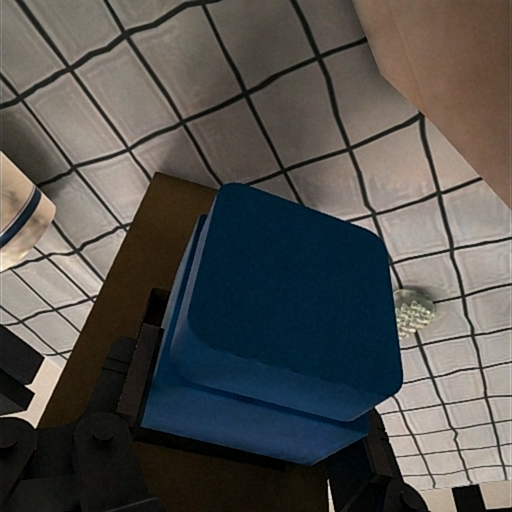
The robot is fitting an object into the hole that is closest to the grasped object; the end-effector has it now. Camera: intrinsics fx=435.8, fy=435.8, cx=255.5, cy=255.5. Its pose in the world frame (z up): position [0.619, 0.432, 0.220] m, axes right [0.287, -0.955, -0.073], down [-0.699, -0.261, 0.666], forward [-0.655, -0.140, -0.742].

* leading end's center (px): (239, 360)
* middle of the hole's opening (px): (215, 369)
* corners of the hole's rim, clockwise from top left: (152, 286), (295, 322), (295, 473), (101, 434)
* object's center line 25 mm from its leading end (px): (263, 329)
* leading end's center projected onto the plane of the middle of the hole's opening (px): (230, 378)
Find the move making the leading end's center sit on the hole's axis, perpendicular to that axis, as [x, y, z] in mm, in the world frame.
[0.0, 6.6, -2.5]
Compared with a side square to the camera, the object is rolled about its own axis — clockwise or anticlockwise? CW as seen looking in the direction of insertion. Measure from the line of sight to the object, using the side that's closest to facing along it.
anticlockwise
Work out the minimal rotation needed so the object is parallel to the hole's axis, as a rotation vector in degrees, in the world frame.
[0, 7, 5]
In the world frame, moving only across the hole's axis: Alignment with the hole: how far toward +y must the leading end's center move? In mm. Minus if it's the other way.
6.6
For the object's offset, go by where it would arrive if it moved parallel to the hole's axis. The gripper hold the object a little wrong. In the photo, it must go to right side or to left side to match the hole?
Left side
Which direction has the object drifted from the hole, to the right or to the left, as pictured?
It has drifted to the right.
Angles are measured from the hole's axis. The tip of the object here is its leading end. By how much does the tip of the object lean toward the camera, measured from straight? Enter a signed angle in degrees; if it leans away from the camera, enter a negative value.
-5°
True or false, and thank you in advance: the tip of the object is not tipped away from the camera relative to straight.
False
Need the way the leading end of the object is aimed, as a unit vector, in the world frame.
[-0.99, 0.08, -0.12]
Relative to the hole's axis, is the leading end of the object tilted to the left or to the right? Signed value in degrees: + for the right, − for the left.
-6
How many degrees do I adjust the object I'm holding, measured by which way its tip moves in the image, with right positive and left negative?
6°
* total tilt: 8 degrees
